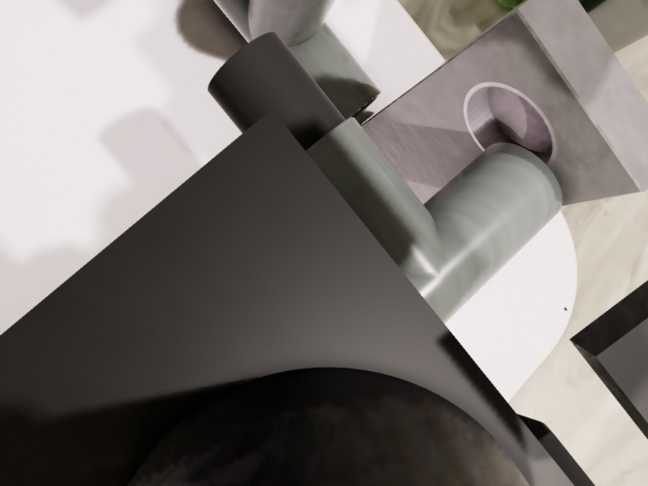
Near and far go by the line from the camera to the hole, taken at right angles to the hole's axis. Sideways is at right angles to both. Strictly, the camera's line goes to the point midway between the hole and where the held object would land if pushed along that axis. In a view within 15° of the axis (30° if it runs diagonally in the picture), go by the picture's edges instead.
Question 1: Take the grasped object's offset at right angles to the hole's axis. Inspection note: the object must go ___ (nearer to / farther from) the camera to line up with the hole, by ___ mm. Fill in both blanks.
Nearer to, 11 mm

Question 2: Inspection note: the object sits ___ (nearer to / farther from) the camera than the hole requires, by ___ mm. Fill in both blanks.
Farther from, 11 mm

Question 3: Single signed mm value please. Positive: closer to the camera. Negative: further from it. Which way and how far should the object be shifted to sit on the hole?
11

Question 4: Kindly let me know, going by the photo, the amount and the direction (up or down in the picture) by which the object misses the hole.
Down, 15 mm

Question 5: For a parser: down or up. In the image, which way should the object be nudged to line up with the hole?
up
